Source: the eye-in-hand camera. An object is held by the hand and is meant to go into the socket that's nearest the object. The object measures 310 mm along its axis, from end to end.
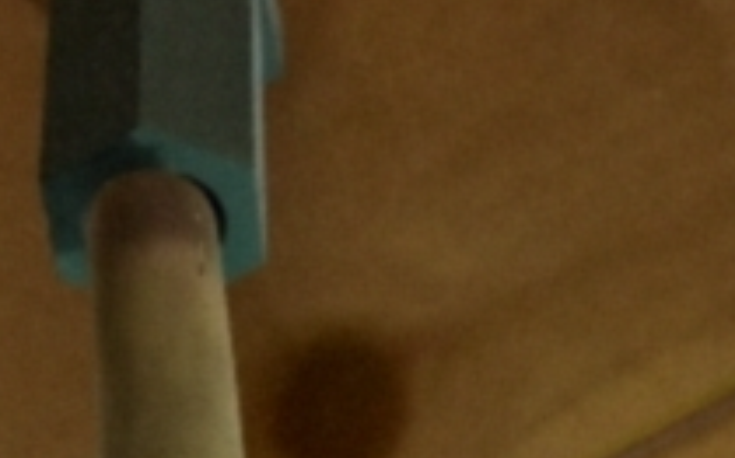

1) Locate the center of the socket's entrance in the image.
(154,225)
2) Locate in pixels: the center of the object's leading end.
(149,206)
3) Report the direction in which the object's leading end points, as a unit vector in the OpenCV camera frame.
[-0.10, -0.73, 0.67]
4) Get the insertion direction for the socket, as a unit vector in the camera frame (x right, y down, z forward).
[-0.03, -0.77, 0.64]
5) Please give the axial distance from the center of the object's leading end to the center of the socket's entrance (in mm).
5.4 mm
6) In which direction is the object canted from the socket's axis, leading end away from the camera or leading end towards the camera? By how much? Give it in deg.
away, 3°
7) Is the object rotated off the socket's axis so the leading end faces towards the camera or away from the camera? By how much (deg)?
away, 3°
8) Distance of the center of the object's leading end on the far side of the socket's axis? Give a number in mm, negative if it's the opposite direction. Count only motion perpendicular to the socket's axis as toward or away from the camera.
-6.6
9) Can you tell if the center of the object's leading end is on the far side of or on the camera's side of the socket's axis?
camera's side
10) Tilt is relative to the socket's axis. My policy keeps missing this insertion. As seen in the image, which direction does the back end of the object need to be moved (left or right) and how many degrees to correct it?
Left, 3 degrees
